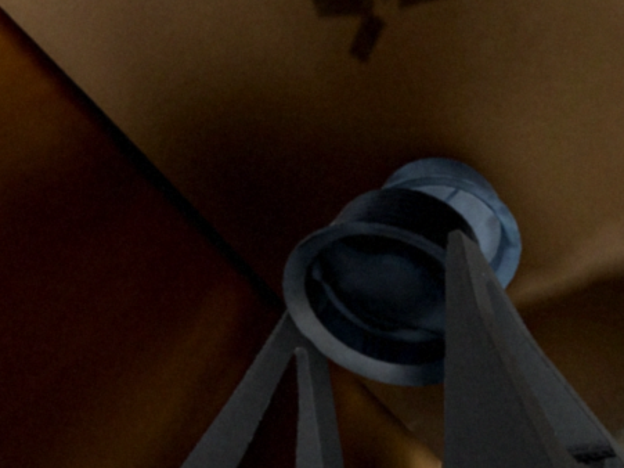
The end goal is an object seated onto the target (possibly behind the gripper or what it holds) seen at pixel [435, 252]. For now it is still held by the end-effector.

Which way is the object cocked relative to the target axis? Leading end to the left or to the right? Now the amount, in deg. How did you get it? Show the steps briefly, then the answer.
Leading end at [406, 253]
30 mm back along its center line: [386, 303]
If it were straight, that would be at [396, 301]
The difference has a component of 10.3 px to the left
At about 2.74 px/mm, that's 10.3 / 2.74 = 3.8 mm
Its tail end leans asin(3.8 / 30) = 7° that way, so its leading end points to the right
So: Right, 7°

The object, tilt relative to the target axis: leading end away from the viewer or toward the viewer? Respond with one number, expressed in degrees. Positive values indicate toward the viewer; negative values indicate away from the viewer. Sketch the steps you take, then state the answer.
Leading end at [406, 253]
30 mm back along its center line: [386, 303]
If it were straight, that would be at [396, 301]
The difference has a component of 4.0 px away from the viewer
At about 2.09 px/mm, that's 4.0 / 2.09 = 1.9 mm
Its tail end leans asin(1.9 / 30) = 4° that way, so its leading end points toward the viewer
So: +4

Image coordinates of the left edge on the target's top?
[352, 241]

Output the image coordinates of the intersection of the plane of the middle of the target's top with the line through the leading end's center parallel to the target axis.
[407, 246]
